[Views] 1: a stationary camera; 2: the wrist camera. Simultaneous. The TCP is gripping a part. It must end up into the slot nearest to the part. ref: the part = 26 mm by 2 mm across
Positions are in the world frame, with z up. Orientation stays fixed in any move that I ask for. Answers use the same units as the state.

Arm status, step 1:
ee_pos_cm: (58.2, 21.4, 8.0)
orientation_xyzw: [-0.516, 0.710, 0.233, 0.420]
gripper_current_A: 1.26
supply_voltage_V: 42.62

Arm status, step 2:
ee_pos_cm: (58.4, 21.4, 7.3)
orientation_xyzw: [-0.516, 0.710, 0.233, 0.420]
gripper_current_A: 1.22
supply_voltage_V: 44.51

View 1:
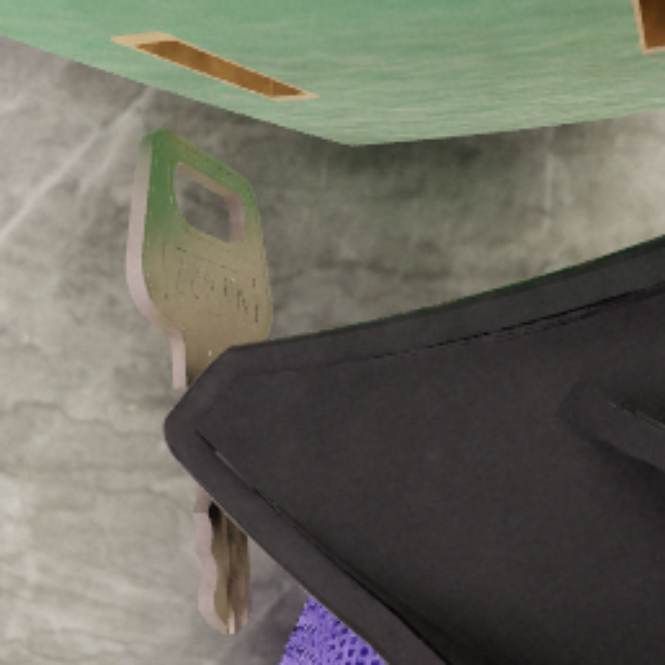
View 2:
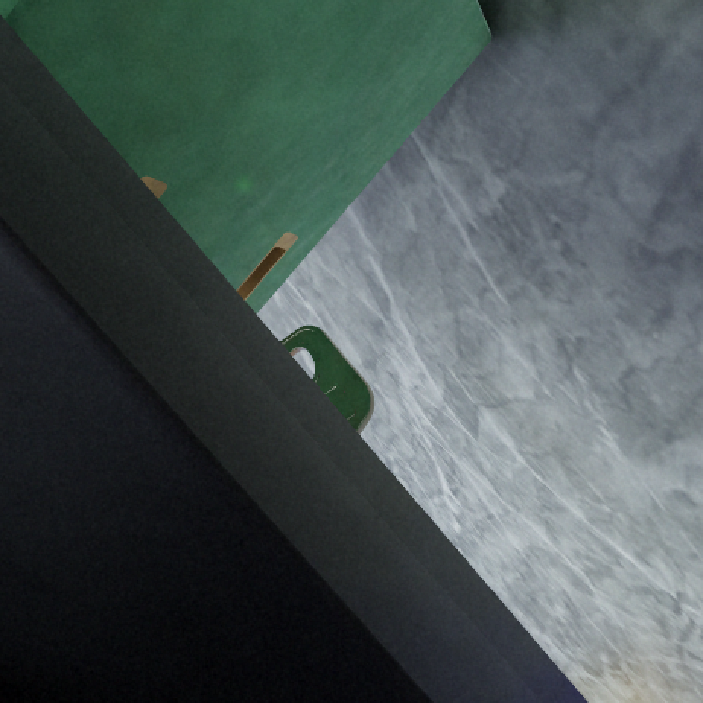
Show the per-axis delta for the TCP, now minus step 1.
(0.2, 0.0, -0.7)
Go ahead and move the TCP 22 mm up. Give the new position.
(58.4, 21.4, 9.5)
